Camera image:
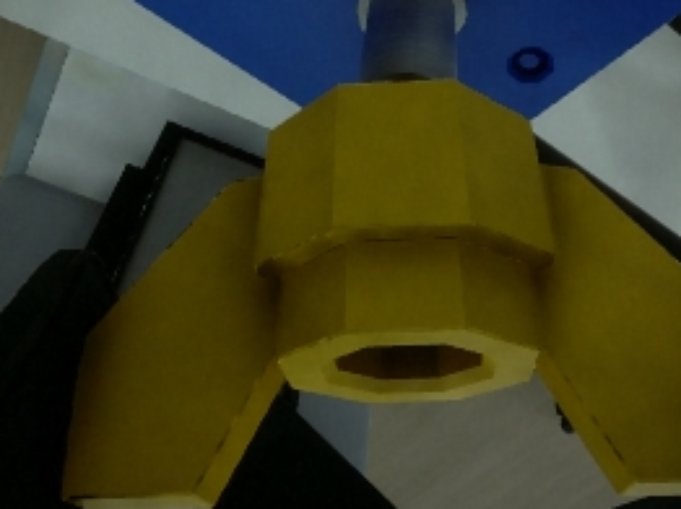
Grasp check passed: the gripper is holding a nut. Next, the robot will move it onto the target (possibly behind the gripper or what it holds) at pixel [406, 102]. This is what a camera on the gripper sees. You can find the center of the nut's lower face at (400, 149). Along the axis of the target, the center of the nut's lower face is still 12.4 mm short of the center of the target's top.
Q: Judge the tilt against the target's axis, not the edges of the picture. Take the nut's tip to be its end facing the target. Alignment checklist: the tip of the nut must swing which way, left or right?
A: right

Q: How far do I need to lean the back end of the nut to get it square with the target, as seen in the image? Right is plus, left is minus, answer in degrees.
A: -5°

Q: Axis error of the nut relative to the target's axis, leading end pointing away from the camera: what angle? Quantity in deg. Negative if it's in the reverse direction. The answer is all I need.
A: -14

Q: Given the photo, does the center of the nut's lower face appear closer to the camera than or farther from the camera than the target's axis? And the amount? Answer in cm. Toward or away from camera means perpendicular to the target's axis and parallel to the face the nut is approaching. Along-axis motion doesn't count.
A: 0.29 cm closer

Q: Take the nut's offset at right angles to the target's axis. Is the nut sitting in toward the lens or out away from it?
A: in
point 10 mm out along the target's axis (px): (403, 151)
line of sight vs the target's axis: 43°
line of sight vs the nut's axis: 61°
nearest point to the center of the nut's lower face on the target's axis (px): (402, 164)
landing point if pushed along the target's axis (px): (404, 87)
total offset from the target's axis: 0.29 cm
